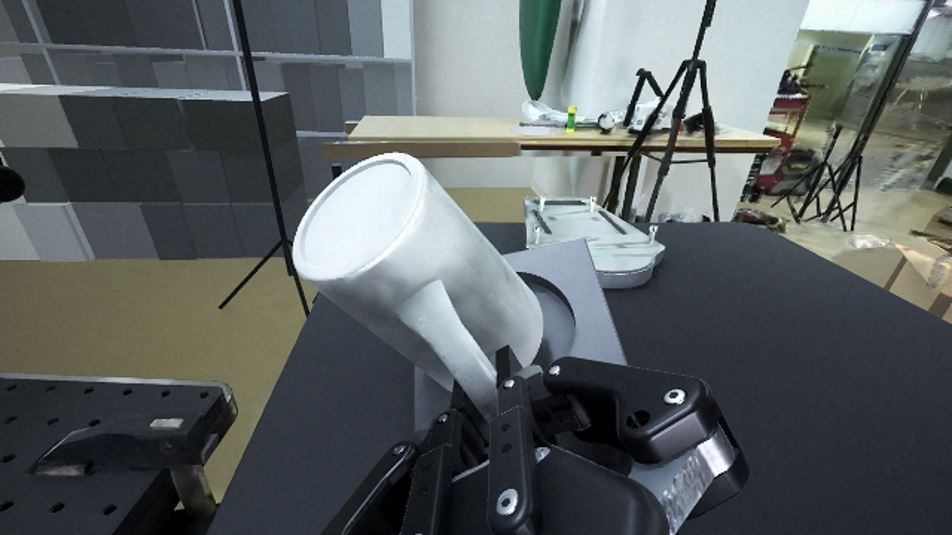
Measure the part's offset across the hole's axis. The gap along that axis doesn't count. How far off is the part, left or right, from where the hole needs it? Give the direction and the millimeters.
18 mm left
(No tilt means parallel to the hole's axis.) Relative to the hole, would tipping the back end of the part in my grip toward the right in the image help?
Yes
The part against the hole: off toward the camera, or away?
toward the camera
